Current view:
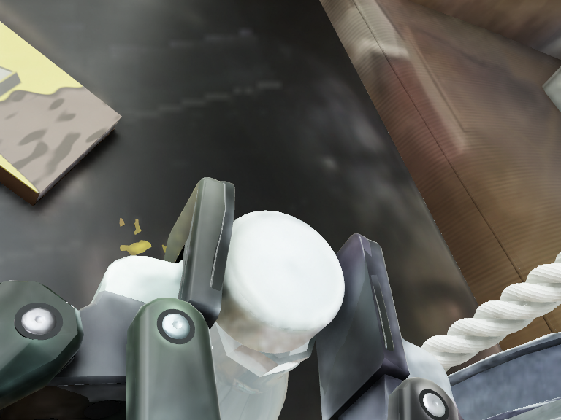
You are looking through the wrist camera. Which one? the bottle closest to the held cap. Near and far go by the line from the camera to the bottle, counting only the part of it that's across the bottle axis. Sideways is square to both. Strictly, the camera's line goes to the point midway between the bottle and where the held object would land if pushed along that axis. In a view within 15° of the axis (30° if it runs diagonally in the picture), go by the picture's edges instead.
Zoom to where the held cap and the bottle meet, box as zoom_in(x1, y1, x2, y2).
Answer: zoom_in(130, 200, 350, 420)
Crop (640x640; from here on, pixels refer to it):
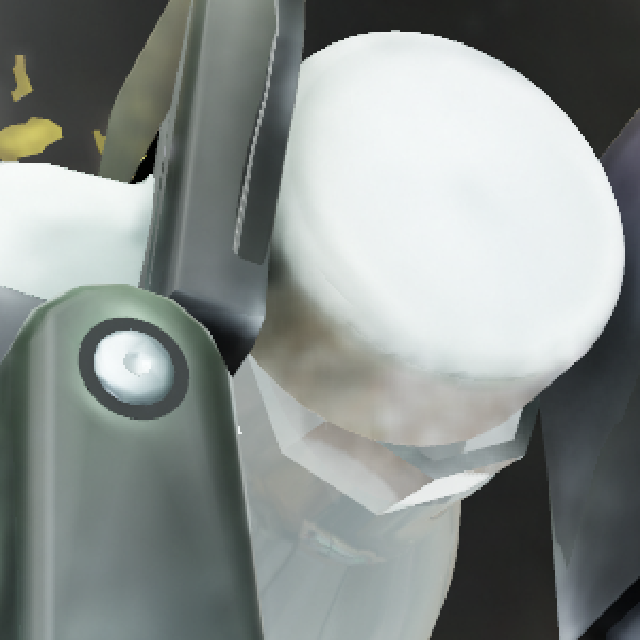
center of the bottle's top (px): (429,331)
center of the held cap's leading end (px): (387,266)
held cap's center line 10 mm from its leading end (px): (444,202)
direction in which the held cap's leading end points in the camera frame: [-0.43, 0.57, 0.70]
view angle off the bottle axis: 42.3°
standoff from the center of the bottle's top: 4 mm
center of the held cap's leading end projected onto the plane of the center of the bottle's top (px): (362,286)
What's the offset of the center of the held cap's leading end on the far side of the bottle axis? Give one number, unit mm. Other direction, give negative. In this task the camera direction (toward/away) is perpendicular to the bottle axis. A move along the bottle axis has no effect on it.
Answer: -3
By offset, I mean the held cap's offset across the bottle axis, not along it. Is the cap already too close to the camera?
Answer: Yes
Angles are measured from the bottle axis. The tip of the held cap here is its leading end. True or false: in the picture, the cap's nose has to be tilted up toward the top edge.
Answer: True
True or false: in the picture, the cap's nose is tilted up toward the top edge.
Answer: False
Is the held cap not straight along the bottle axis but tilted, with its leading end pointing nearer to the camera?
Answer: no
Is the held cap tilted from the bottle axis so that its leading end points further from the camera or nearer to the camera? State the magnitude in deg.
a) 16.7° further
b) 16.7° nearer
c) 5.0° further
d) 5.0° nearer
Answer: c
